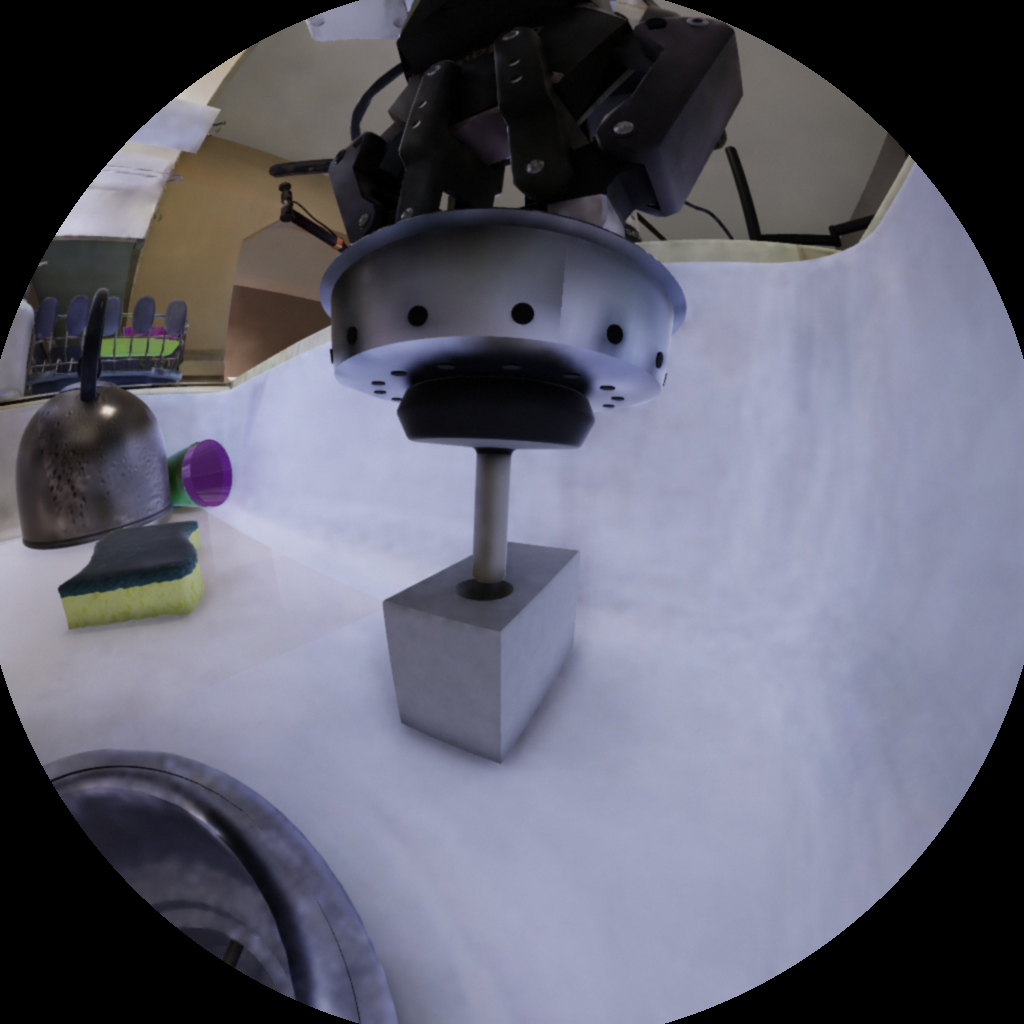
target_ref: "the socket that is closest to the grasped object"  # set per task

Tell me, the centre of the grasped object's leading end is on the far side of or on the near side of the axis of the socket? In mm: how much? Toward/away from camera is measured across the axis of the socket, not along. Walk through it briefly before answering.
Lower end at [488, 579], socket at [484, 588]
Gap along the axis ≈ 1.5 mm
Pushed straight in, it lands at [488, 585]
Its miss has a component of 2.9 px to the far side
Scale that way ≈ 1.62 px/mm
Offset = 2.9 / 1.62 = 1.8 mm
So: Far side, 1.8 mm

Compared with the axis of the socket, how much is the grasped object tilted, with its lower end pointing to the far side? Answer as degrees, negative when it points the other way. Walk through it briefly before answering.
If it were straight, the grasped object would be seen about 69° from end-on
It's seen about 71° from end-on
Its tail end leans 71 - 69 = 2° to the far side, so its lower end points to the near side
So: -2

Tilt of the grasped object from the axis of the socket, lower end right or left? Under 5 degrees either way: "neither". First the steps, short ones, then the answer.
Lower end at [488, 579]
50 mm back along its center line: [498, 362]
If it were straight, that would be at [490, 359]
The difference has a component of 9.1 px right
At about 4.51 px/mm, that's 9.1 / 4.51 = 2.0 mm
Its tail end leans asin(2.0 / 50) = 2° that way, so its lower end points left
So: neither
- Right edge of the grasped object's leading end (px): [505, 580]
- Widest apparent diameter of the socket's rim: 59 px
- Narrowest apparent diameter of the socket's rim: 23 px
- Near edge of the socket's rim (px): [483, 600]
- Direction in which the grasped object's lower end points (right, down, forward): [-0.05, 0.99, 0.14]
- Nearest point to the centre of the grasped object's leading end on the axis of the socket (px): [483, 582]
